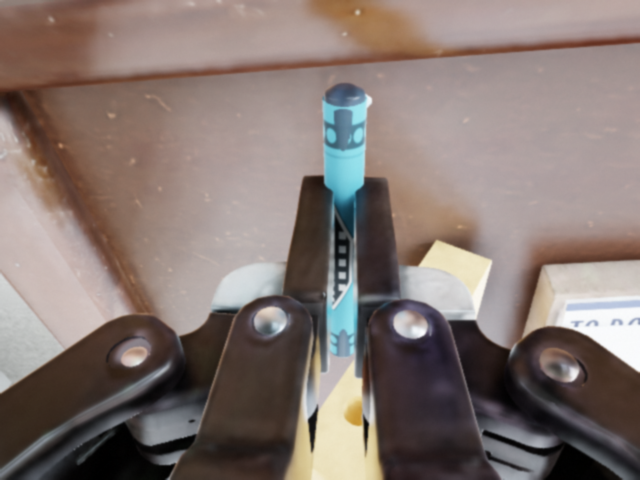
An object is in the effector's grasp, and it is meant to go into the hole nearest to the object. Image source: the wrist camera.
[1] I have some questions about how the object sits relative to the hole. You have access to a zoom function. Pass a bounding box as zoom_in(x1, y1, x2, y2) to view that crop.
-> zoom_in(250, 230, 450, 430)
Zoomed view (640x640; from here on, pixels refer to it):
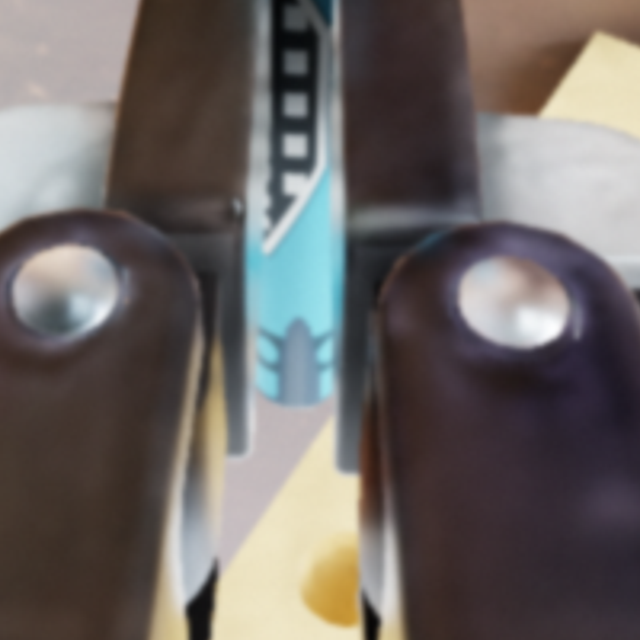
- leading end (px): (296,384)
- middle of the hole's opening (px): (346,578)
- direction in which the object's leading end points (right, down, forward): [0.02, 0.78, 0.63]
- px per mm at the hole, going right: 10.0
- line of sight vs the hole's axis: 26.8°
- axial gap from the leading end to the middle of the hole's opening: 29.3 mm
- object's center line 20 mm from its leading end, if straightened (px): (290,241)
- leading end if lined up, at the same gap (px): (346,416)
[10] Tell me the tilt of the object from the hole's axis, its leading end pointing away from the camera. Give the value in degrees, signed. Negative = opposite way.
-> -4.3
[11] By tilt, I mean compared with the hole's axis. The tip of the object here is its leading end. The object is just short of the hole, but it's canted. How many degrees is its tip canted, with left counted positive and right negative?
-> +1.7°
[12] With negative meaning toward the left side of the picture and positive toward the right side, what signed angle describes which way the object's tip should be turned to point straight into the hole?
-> +1.7°
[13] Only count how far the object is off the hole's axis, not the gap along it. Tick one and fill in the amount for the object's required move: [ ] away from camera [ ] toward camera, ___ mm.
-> Toward camera, 3.4 mm
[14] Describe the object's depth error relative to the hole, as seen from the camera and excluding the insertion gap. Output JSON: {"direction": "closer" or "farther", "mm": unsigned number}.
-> {"direction": "farther", "mm": 3.4}
